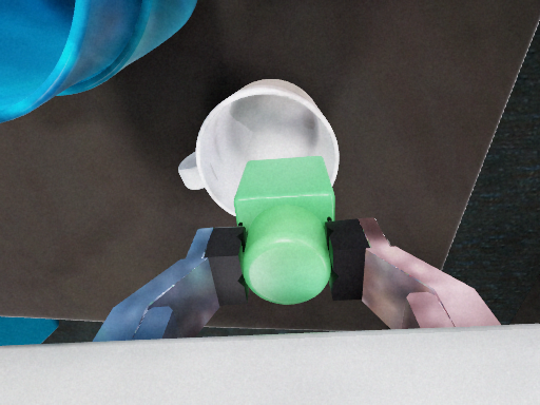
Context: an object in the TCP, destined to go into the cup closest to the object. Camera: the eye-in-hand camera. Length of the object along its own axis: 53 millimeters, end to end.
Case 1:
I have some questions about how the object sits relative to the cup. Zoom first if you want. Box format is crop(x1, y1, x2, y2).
crop(170, 40, 470, 340)
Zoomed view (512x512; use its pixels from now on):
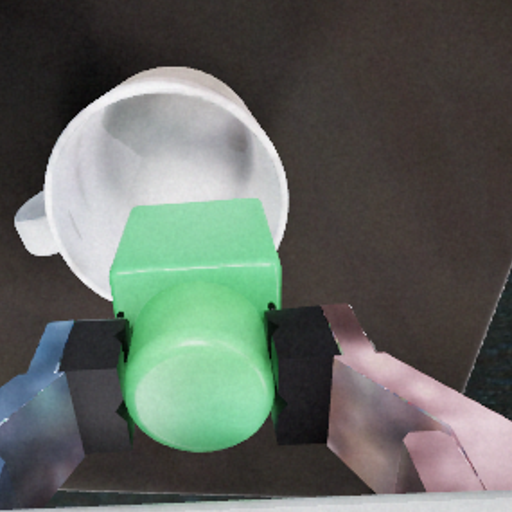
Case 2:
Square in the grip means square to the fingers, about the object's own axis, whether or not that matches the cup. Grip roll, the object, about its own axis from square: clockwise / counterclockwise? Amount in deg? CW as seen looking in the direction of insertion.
0°
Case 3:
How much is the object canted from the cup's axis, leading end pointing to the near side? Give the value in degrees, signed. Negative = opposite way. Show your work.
If it were straight, the object would be seen about 30° from end-on
It's seen about 26° from end-on
Its tail end leans 30 - 26 = 4° to the near side, so its leading end points to the far side
Answer: -4
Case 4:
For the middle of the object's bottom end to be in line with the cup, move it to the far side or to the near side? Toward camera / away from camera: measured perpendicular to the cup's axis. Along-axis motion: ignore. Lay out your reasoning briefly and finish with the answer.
Leading end at [199, 259], cup at [163, 213]
Gap along the axis ≈ 8.2 mm
Pushed straight in, it lands at [199, 244]
Its miss has a component of 27.9 px to the far side
Scale that way ≈ 3.45 px/mm
Offset = 27.9 / 3.45 = 8.1 mm
Answer: near side
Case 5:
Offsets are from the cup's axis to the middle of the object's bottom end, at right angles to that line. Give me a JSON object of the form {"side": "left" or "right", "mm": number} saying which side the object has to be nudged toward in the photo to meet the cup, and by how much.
{"side": "left", "mm": 10.2}
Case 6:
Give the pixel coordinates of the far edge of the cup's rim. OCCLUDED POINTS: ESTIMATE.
[156, 307]
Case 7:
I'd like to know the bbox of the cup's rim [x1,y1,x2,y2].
[51, 93, 279, 307]
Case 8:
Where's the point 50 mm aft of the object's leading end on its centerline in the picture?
[197, 390]
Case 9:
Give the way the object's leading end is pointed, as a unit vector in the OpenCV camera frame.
[0.05, -0.46, 0.88]
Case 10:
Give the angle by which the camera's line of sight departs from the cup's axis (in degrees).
25°
